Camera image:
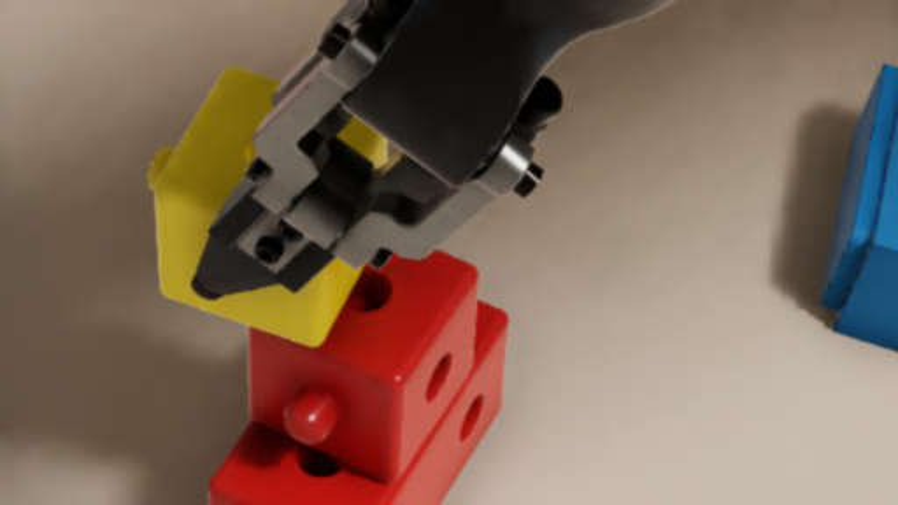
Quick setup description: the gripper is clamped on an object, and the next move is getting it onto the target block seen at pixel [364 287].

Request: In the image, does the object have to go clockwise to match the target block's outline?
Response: Yes.

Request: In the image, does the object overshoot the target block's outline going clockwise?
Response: No.

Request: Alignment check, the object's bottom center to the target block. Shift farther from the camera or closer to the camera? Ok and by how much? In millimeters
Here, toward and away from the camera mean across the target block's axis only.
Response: 5.0 mm closer

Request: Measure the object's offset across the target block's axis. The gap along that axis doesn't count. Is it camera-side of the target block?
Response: No.
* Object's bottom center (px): (273, 262)
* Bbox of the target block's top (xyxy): [248, 198, 479, 379]
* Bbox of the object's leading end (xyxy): [157, 174, 388, 354]
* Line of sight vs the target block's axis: 39°
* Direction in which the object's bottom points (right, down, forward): [-0.03, 0.62, 0.78]
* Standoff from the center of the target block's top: 1.7 mm
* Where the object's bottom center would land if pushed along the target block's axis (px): (273, 267)
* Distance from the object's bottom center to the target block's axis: 18.7 mm
